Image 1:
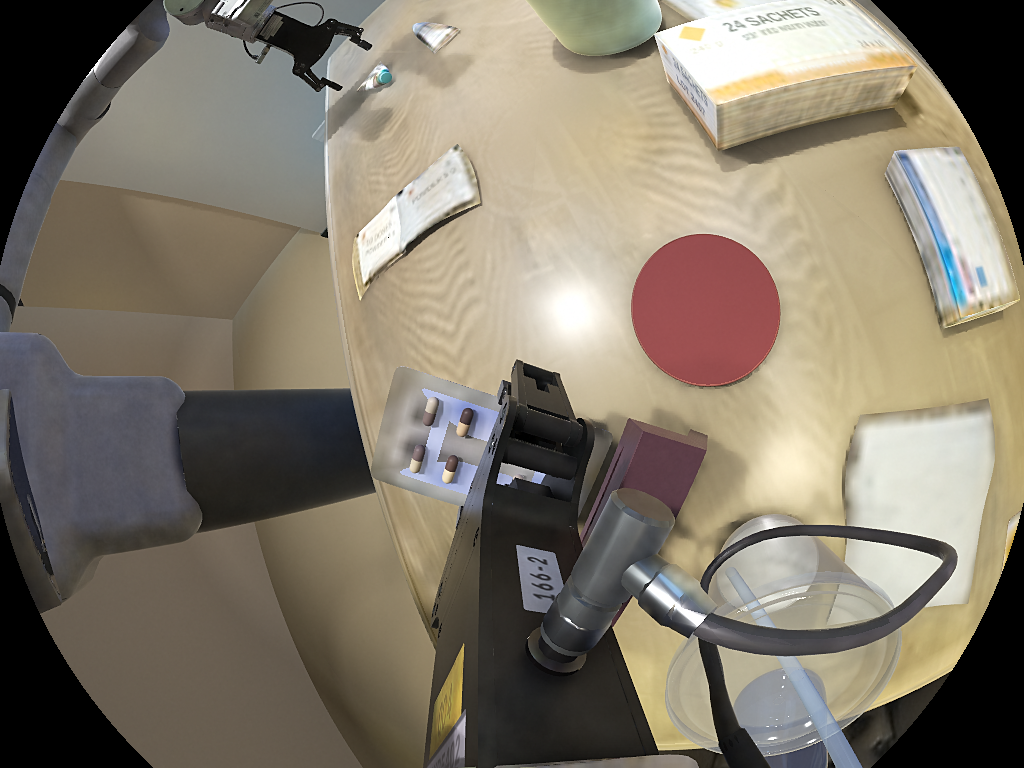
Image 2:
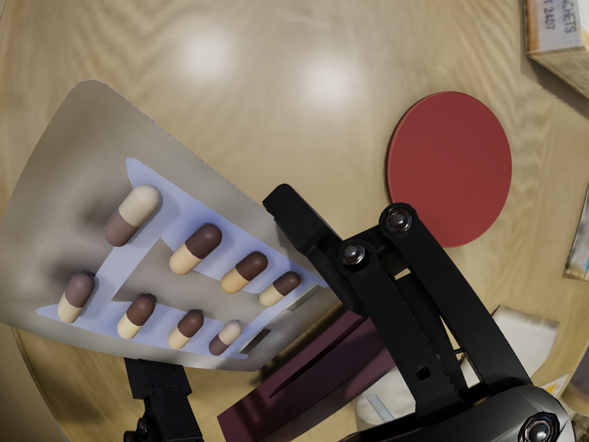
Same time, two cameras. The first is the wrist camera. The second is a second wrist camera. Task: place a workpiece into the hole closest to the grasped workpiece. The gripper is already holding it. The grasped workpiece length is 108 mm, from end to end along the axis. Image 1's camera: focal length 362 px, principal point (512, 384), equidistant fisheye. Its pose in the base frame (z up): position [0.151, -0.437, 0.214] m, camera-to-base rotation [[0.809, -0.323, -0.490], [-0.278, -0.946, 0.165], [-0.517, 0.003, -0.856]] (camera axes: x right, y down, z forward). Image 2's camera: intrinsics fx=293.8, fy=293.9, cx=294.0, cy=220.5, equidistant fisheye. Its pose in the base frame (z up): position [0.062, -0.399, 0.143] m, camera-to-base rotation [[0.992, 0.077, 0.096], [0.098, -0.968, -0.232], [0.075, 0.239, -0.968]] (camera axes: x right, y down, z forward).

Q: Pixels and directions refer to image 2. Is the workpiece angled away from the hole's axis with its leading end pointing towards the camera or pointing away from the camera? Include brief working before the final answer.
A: If it were straight, the workpiece would be seen about 35° from end-on
It's seen about 29° from end-on
Its tail end leans 35 - 29 = 6° towards the camera, so its leading end points away from the camera
Final answer: Away
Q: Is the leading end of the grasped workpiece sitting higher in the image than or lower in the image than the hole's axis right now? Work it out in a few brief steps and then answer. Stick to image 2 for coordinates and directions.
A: Leading end at (306, 330), hole at (318, 357)
Gap along the axis ≈ 2.9 mm
Pushed straight in, it lands at (310, 332)
Its miss has a component of 22.6 px up in the image
Scale that way ≈ 2.41 px/mm
Offset = 22.6 / 2.41 = 9.4 mm
Final answer: Higher
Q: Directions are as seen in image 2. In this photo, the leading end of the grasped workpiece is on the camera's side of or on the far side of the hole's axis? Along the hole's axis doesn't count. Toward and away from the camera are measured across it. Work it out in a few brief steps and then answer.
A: Image 2: leading end at (306, 330), hole at (318, 357)
Image 1: leading end at (592, 486), hole at (600, 502)
Let g be the gap along the axis, d the offset away from image 2's camera, and s the offset downward in image 2
s ≈ -9.4 mm
In image 2 it looks 7.1 mm out along the axis: 0.53 g + 0.85 d + 0.06 s = 7.1
In image 1 it looks 5.9 mm out along the axis: 0.95 g + 0.31 d - 0.09 s = 5.9
Solving: g = 3.0 mm, d = 7.2 mm
Final answer: Far side
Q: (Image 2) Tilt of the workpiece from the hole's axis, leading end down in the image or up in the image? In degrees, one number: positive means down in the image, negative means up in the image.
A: -3
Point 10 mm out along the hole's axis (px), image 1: (580, 497)
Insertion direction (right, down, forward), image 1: [0.96, 0.30, 0.00]
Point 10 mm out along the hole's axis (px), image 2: (304, 354)
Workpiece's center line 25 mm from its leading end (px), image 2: (271, 322)
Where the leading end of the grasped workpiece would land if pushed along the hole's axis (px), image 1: (597, 487)
